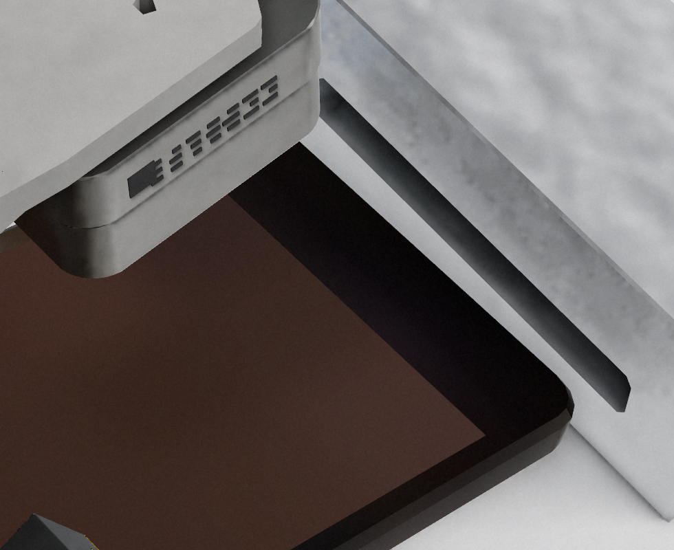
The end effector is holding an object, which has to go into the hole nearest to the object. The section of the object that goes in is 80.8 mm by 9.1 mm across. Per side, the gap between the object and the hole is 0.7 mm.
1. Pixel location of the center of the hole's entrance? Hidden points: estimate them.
(466, 241)

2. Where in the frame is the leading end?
(420, 268)

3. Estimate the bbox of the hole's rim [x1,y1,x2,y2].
[313, 72, 632, 418]

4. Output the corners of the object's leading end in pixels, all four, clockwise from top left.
(282, 117), (581, 388), (565, 425), (270, 155)

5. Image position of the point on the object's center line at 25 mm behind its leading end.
(317, 321)

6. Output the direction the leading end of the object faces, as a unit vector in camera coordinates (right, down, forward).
[0.68, -0.35, 0.64]

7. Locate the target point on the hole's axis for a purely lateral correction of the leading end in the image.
(421, 269)

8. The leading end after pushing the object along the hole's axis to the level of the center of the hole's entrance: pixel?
(466, 239)

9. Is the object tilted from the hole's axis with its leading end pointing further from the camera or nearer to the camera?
further
